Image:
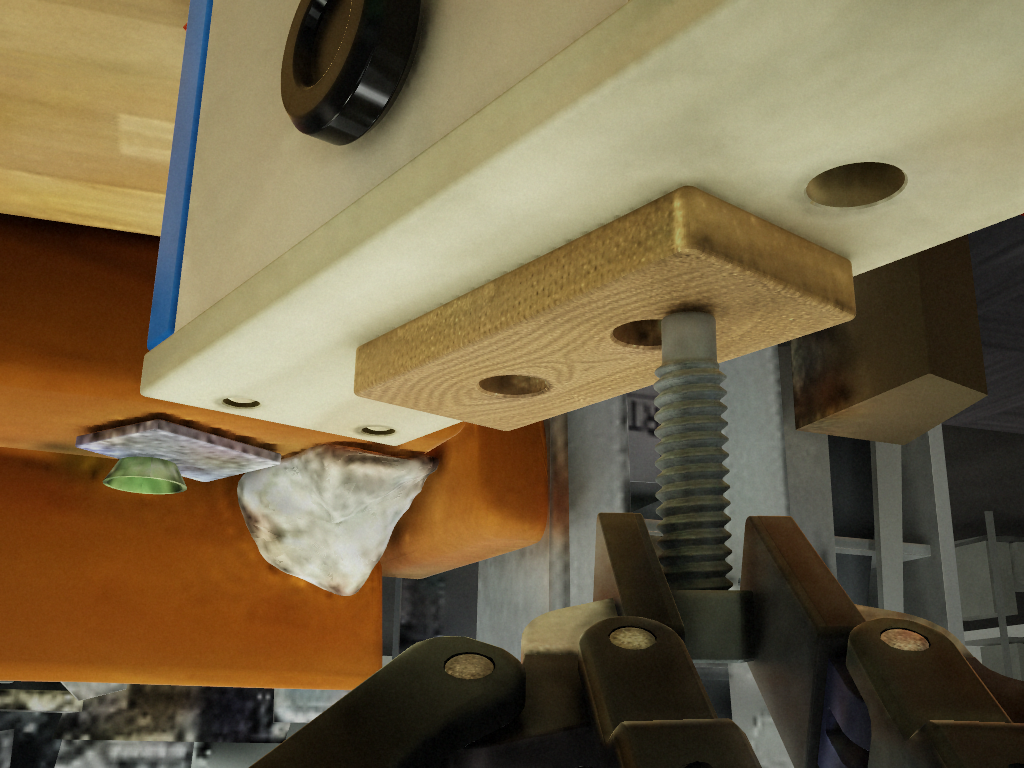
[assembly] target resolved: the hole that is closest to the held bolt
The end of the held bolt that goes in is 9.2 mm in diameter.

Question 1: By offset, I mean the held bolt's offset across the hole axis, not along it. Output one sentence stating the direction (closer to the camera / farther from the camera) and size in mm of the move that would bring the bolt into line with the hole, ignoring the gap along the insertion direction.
Move it 9.1 mm farther from the camera.
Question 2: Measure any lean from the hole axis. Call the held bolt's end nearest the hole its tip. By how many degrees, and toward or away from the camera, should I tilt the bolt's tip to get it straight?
7 degrees, away from the camera.
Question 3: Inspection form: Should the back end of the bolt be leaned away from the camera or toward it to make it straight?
The back end should be leaned 7° toward the camera.
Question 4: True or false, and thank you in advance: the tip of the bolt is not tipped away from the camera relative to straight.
True
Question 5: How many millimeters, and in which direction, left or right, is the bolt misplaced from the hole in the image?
5.8 mm, right
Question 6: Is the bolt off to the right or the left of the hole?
It's off to the right.
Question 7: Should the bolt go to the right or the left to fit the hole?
It should go to the left.
